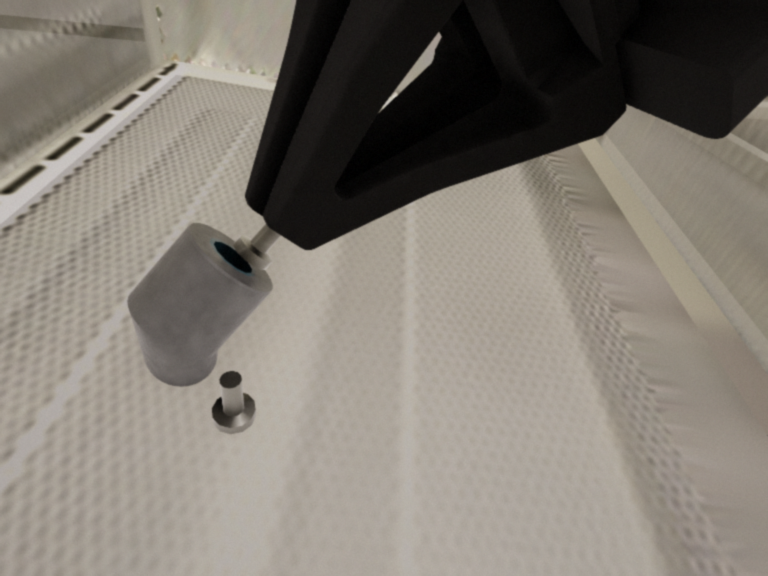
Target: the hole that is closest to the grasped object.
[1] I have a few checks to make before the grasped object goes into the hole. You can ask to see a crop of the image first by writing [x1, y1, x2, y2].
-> [190, 200, 300, 310]
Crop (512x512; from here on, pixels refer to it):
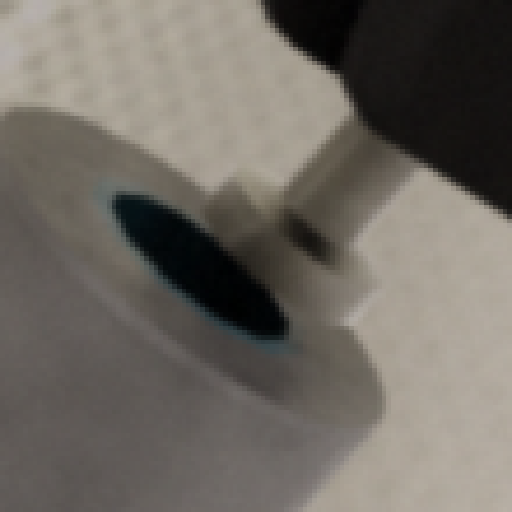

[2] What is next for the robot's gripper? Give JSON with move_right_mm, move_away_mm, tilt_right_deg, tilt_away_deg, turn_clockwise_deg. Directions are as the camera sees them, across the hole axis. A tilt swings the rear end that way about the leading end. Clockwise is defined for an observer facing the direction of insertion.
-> {"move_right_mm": -2.5, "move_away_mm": -1.1, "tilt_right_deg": 1, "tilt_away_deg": 0, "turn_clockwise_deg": 0}
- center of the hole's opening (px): (202, 266)
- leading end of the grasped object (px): (277, 263)
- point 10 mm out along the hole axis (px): (337, 115)
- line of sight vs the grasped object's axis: 74.2°
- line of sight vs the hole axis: 73.0°
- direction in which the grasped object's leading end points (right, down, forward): [-0.68, 0.72, 0.14]
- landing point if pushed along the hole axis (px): (248, 295)
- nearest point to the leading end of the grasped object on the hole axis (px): (231, 233)
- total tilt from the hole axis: 0.6°
